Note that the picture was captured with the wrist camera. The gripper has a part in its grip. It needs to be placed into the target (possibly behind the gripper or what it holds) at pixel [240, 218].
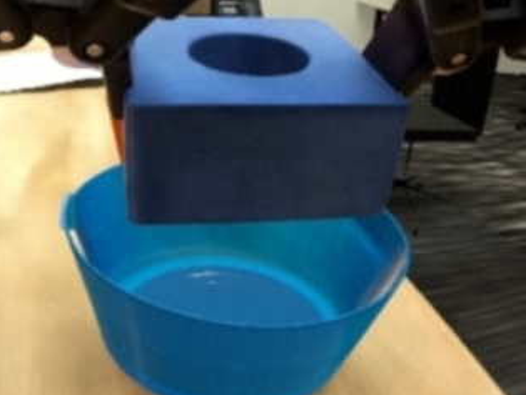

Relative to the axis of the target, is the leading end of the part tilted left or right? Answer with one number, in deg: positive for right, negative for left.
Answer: 0

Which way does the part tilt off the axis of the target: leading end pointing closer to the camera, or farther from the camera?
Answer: farther

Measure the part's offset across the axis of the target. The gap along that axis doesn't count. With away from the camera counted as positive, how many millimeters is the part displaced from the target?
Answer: 3.9 mm

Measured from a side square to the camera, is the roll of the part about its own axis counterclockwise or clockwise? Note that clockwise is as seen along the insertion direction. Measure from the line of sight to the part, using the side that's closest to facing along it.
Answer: counterclockwise

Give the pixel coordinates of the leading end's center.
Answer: [237, 155]

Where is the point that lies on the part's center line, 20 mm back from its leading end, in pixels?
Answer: [242, 101]

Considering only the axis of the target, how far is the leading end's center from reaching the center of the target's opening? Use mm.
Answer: 21.1 mm

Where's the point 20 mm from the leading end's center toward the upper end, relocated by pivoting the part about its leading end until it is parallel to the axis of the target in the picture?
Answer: [243, 98]

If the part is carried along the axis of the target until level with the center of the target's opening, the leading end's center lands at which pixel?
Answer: [231, 211]

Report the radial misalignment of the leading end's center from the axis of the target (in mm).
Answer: 5.3
